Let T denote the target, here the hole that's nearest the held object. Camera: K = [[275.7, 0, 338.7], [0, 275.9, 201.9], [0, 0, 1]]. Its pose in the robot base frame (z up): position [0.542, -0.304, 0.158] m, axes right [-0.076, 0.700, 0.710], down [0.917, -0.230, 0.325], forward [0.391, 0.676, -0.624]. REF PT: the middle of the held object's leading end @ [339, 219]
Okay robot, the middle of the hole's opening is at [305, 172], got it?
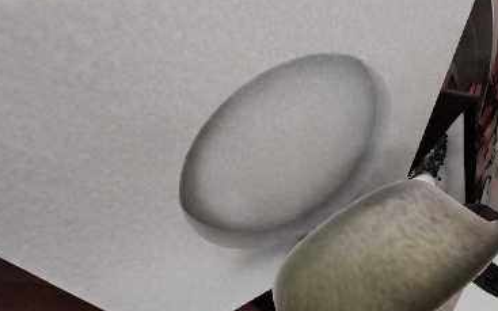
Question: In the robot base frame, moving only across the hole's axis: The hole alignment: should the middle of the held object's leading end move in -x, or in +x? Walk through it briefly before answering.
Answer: Move right ≈ 1.1 mm, along [-0.63, 0.71, 0.32]
Move away from the camera ≈ -32.3 mm, along [0.68, 0.70, -0.23]
x: 1.1 × -0.63 + -32.3 × 0.68 = -22.7 mm
Final answer: -x
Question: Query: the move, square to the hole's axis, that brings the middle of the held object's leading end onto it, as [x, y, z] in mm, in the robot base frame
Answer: [-22.5, -21.9, 7.7]
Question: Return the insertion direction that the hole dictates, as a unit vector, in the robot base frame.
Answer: [-0.39, 0.07, -0.92]
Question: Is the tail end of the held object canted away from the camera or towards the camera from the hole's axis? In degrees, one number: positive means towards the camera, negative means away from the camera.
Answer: -18
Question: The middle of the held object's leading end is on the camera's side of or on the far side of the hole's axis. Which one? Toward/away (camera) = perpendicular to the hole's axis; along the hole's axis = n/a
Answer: Far side
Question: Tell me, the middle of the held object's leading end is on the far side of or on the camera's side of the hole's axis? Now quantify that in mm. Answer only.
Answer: Far side, 32.3 mm
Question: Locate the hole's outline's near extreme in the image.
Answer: [236, 87]
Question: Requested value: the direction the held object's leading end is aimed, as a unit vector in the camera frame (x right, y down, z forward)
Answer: [-0.56, -0.81, 0.18]
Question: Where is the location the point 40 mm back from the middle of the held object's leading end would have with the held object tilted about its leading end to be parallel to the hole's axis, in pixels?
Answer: [396, 288]
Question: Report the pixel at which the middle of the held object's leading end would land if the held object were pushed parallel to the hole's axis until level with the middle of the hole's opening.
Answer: [328, 205]
